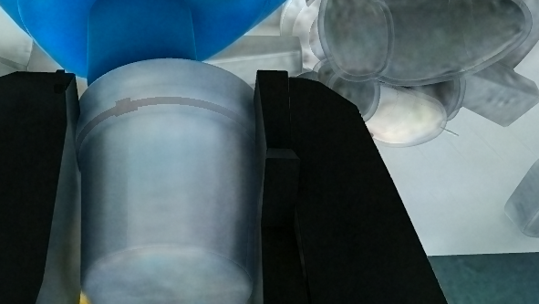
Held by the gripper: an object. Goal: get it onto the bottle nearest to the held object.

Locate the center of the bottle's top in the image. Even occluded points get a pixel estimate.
(143, 83)

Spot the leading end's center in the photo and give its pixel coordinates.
(171, 122)

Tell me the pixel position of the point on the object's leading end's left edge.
(75, 122)

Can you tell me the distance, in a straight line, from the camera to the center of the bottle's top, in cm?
10.6 cm

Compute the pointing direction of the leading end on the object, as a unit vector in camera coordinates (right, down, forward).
[-0.02, -0.76, 0.65]

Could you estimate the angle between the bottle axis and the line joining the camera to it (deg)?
48

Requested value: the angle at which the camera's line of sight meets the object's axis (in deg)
51

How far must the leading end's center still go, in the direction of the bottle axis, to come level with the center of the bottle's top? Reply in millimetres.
8.5 mm

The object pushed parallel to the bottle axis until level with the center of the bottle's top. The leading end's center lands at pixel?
(168, 74)

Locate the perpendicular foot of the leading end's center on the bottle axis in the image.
(145, 131)

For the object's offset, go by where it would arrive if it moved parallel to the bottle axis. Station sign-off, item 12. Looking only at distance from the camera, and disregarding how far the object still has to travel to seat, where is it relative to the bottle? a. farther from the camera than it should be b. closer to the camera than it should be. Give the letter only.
b

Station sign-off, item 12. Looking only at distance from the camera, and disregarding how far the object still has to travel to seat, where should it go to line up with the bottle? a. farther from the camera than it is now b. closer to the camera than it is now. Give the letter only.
a
